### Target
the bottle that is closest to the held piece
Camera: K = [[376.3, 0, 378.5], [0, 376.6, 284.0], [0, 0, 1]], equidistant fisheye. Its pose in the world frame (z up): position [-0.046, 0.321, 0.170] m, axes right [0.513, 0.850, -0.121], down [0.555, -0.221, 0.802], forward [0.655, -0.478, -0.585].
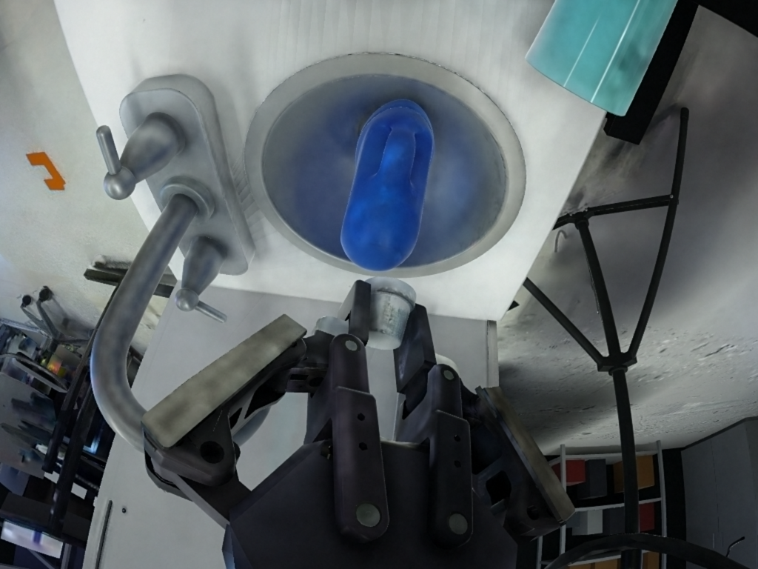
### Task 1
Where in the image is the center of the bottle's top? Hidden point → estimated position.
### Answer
(376, 257)
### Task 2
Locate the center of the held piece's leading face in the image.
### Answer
(388, 292)
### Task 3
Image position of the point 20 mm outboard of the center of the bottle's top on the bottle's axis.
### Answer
(370, 290)
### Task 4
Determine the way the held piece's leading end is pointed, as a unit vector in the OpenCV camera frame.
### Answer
[0.19, -0.83, 0.53]
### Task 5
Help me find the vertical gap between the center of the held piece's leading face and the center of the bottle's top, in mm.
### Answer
19.9
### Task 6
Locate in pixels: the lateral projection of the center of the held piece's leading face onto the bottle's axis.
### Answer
(370, 290)
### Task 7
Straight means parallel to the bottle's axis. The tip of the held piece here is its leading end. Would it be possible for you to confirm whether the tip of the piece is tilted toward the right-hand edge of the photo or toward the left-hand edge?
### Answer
It is tilted toward the right-hand edge.
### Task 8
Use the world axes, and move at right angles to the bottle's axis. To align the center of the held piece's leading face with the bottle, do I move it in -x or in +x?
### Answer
-x
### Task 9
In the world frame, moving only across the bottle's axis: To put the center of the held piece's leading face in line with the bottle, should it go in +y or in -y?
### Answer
-y
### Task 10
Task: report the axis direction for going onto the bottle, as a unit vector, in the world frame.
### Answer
[0.00, 0.00, -1.00]
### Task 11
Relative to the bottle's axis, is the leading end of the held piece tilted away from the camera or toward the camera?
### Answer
Toward
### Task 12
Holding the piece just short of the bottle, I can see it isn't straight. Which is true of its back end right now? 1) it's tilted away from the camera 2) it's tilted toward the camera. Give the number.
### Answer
1
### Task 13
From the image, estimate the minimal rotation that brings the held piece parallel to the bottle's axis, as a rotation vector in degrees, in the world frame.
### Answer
[-5, -1, 0]
